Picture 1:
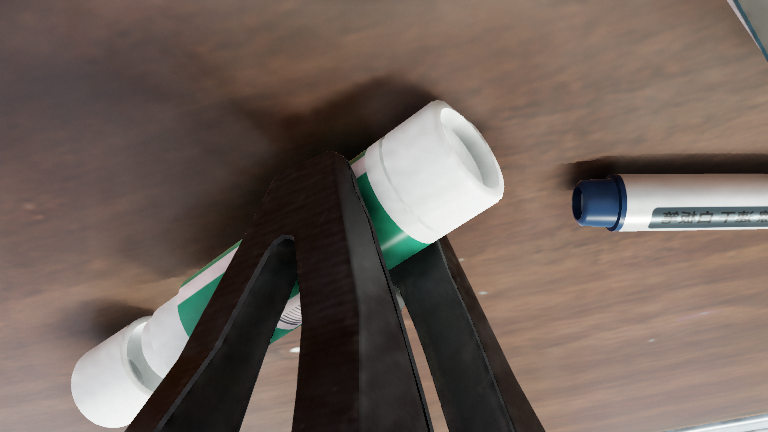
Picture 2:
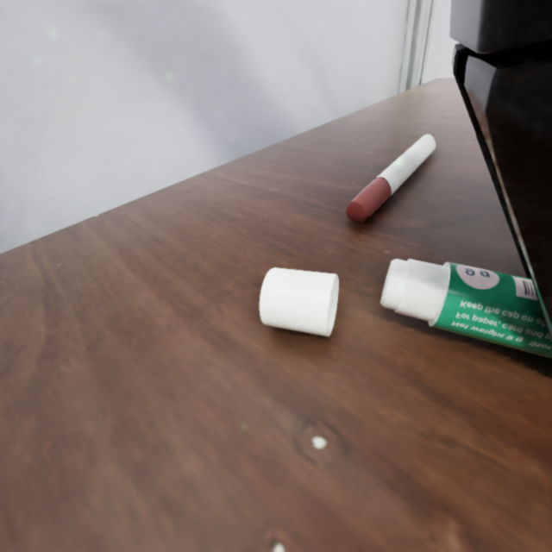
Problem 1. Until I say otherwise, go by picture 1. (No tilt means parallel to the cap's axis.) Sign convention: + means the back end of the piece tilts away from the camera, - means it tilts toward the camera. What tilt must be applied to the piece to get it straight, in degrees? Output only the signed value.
-7

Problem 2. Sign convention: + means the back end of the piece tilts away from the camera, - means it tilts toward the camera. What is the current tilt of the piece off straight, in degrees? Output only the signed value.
+7

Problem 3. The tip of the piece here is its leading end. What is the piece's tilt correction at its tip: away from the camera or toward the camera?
The tip needs 7° away from the camera.

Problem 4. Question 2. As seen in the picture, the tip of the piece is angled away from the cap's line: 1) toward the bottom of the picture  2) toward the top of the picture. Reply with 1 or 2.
1

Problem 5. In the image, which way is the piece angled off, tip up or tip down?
Tip down

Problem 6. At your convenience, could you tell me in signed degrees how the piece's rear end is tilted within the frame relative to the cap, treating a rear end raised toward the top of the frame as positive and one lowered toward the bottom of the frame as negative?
+3°

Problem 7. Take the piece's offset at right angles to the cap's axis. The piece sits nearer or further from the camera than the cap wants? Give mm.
Nearer, 9 mm.

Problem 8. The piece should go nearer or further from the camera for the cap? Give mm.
Further, 9 mm.
